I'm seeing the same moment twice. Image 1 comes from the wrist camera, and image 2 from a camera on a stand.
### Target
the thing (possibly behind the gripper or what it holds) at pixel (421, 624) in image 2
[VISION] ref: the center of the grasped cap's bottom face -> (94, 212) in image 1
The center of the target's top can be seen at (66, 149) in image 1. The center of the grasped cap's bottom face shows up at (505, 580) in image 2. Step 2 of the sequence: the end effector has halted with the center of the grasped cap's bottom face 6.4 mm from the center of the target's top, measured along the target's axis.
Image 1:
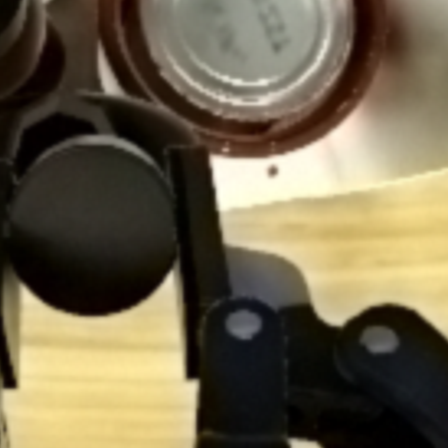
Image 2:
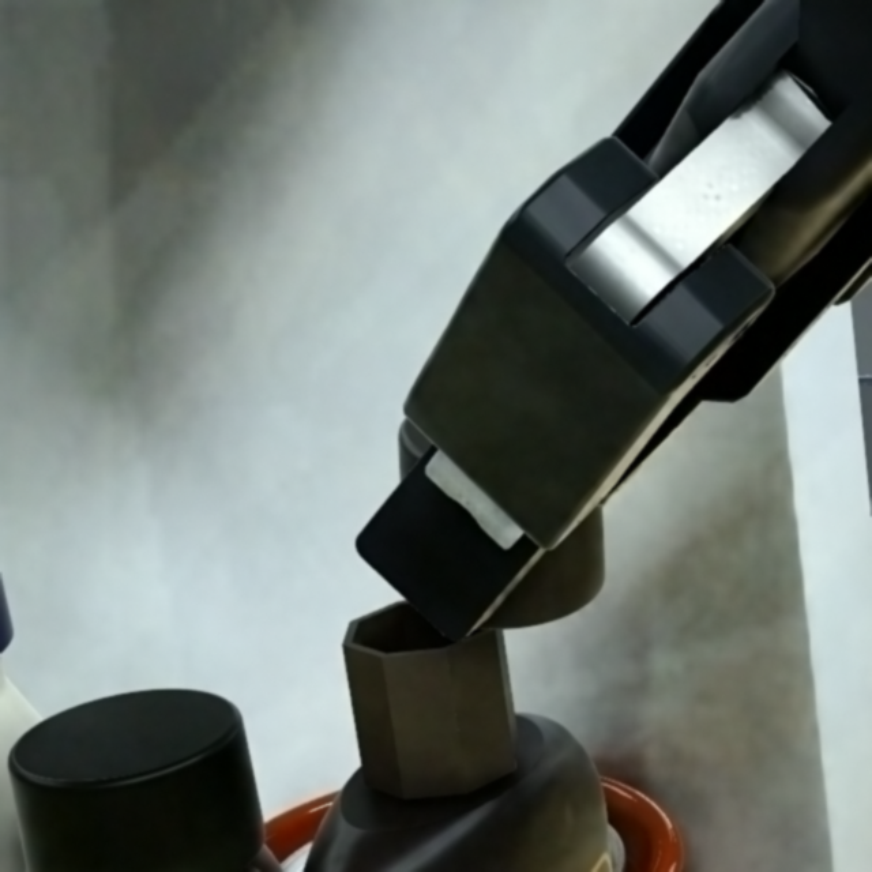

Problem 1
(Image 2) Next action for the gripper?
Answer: Tilt the grasped cap's upper end 4 deg to the left and 9 deg away from the viewer, pivoting on its leading end. Move the grasped cap 14 mm to the left and 4 mm away from the viewer. Then guide it straight on.
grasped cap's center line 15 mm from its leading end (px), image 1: (93, 221)
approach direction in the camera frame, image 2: [0.14, 0.95, 0.28]
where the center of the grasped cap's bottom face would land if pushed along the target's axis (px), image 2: (510, 620)
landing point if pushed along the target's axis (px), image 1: (91, 213)
